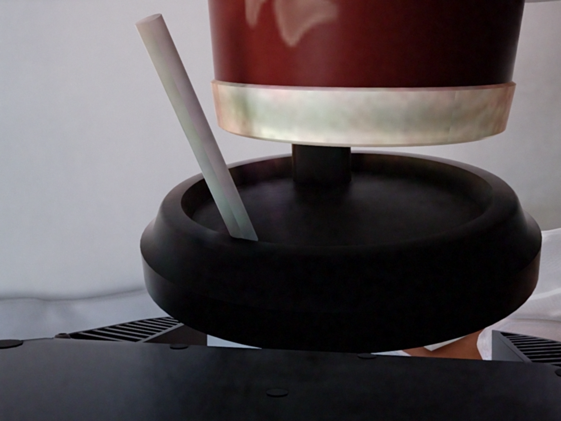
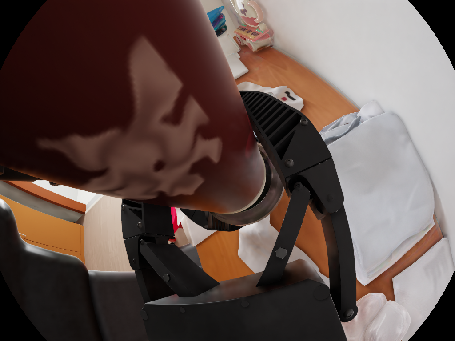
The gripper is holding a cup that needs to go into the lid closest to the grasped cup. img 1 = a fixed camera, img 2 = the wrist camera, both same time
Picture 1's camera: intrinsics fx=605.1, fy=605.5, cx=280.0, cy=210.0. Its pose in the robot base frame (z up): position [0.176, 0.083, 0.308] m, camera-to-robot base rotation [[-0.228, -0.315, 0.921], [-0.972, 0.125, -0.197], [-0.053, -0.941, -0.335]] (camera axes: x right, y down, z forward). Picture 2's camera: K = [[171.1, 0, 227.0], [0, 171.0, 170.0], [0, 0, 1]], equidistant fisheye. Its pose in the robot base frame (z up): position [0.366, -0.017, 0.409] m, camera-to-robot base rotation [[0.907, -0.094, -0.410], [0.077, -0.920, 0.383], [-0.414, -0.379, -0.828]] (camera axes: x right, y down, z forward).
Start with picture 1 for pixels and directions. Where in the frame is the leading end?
(357, 125)
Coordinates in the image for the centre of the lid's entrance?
(333, 190)
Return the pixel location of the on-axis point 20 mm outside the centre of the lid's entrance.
(331, 105)
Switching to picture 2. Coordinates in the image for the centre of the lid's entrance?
(237, 177)
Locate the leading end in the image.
(230, 177)
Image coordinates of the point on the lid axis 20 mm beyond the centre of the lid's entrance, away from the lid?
(228, 169)
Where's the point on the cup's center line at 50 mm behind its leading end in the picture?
(203, 155)
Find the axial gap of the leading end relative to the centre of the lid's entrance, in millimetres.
14.9 mm
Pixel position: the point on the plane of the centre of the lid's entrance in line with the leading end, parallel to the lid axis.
(236, 183)
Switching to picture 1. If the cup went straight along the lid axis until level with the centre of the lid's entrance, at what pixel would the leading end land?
(357, 187)
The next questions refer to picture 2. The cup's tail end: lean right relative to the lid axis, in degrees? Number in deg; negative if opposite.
3
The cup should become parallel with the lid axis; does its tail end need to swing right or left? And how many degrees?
Left, 3°
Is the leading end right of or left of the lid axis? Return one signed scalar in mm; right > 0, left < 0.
-0.5
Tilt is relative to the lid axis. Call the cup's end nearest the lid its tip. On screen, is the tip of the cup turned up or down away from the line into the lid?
up
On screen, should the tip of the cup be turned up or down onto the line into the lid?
down
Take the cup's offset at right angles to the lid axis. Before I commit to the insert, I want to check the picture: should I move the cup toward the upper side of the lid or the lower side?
Move it toward the upper side in the picture.
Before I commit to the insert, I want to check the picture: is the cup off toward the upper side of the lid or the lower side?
It's off toward the lower side in the picture.
